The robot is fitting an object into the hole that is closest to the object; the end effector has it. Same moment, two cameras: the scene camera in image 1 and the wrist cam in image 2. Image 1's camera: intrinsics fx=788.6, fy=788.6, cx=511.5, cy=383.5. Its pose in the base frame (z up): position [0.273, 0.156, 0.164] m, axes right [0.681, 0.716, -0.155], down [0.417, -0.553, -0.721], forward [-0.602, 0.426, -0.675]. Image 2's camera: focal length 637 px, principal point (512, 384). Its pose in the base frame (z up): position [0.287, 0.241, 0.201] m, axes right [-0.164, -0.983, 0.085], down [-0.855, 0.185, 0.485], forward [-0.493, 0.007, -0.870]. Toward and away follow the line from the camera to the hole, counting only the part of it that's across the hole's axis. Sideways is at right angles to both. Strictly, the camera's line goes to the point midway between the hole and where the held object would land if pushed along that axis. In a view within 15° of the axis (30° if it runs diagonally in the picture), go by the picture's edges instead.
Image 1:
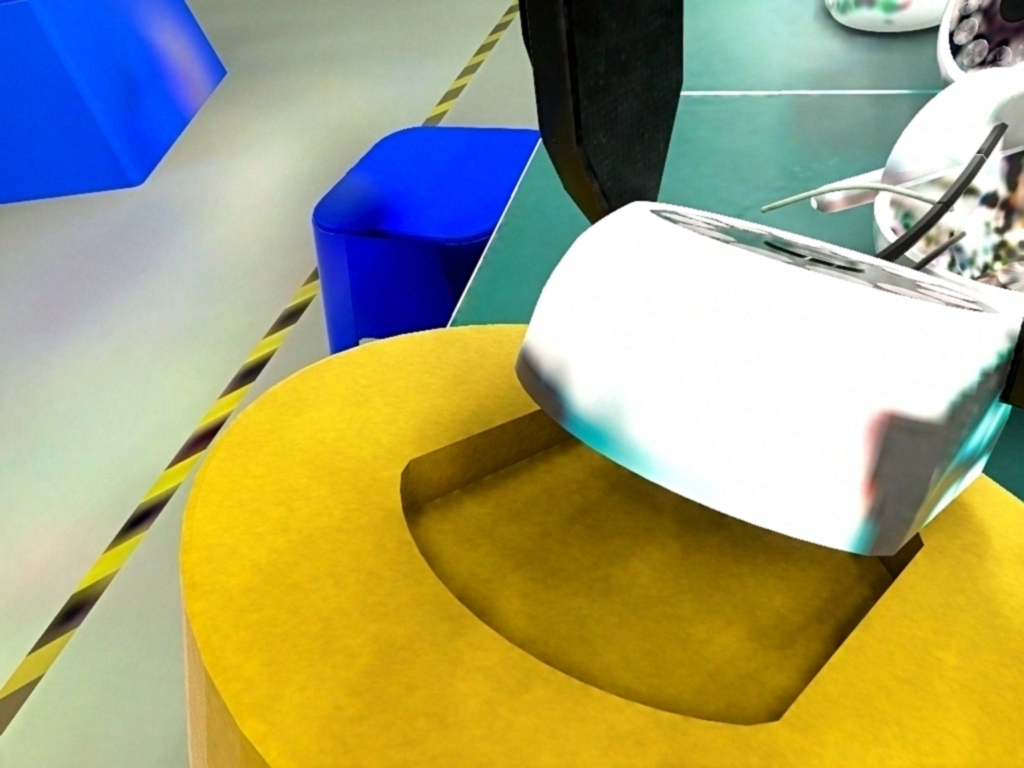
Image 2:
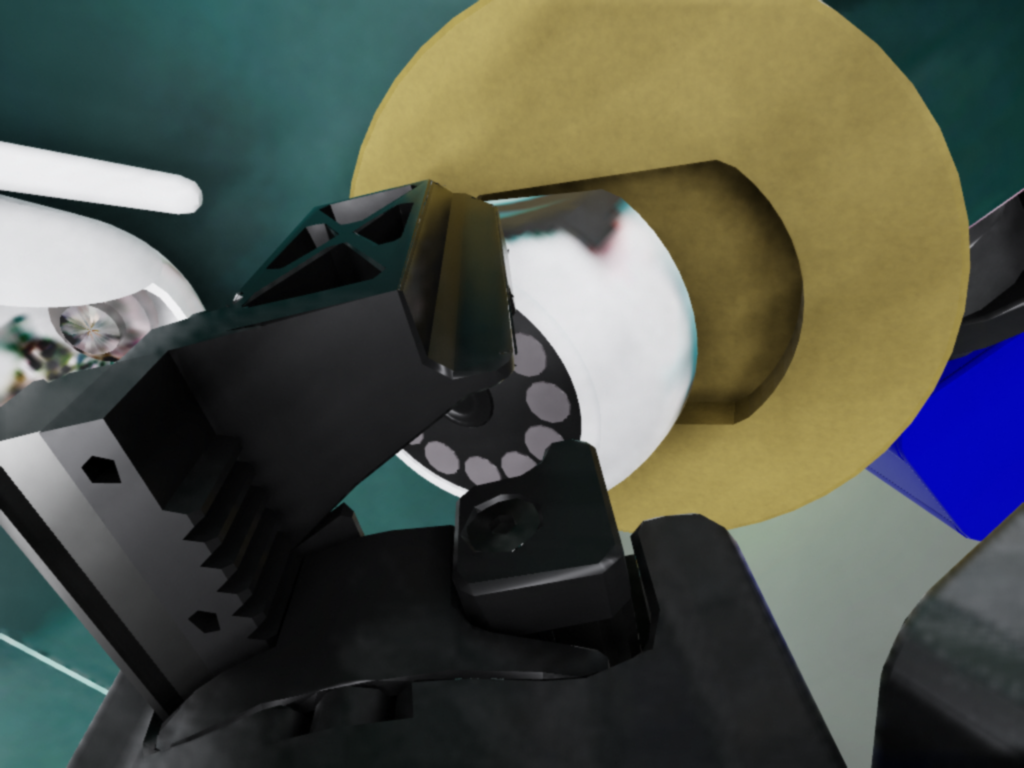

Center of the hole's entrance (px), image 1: (667, 502)
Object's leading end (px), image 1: (750, 423)
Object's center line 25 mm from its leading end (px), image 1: (804, 280)
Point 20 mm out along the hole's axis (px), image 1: (700, 390)
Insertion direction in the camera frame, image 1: [-0.15, 0.88, 0.44]
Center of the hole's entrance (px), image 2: (610, 313)
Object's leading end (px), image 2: (521, 329)
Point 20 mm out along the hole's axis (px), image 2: (591, 354)
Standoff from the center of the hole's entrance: 9 mm
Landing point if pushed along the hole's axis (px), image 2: (533, 312)
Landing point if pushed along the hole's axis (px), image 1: (735, 469)

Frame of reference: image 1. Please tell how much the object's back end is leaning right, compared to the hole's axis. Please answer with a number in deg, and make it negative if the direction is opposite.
3

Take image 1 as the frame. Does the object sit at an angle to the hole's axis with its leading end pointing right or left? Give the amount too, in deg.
Left, 3 degrees

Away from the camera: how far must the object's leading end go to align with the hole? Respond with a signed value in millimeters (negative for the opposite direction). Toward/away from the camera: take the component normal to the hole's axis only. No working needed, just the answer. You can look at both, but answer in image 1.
-17

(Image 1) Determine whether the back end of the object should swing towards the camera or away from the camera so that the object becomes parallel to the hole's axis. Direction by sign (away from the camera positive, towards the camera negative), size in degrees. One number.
-8

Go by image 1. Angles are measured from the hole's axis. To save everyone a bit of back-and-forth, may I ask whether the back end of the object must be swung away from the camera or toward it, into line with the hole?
Toward
